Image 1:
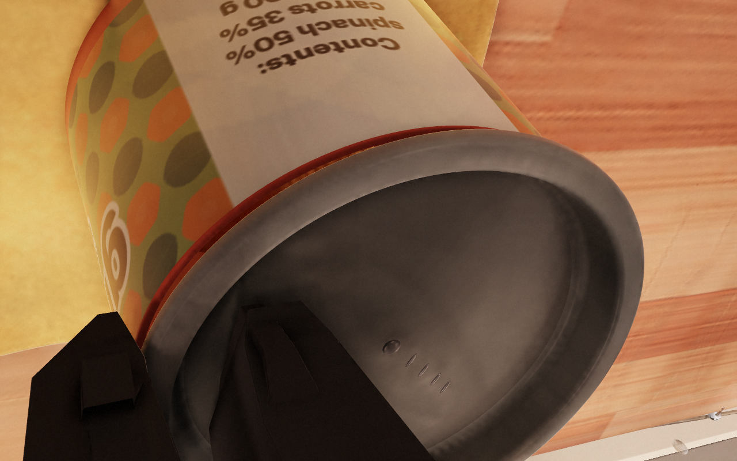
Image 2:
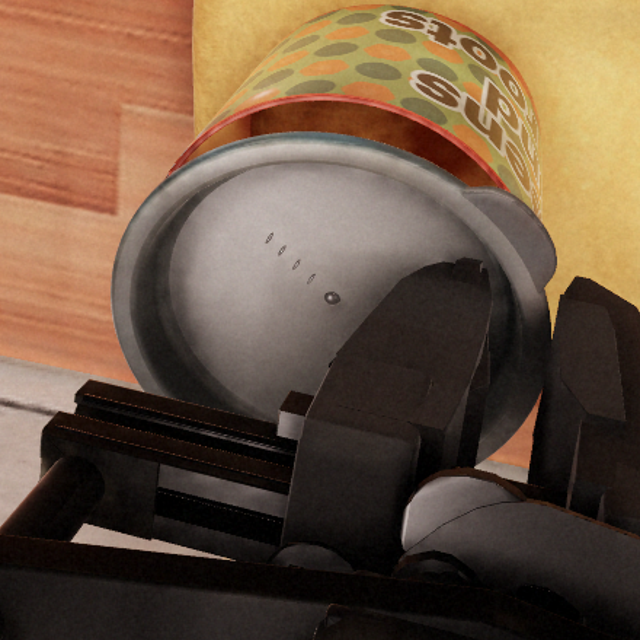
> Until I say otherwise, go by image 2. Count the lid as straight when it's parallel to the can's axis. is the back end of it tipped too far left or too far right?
right
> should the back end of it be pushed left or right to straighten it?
left
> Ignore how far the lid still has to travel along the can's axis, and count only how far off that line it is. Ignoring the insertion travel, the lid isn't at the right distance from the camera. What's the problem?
It's too far from the camera.
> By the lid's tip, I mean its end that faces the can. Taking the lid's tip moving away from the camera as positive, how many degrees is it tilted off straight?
-5°
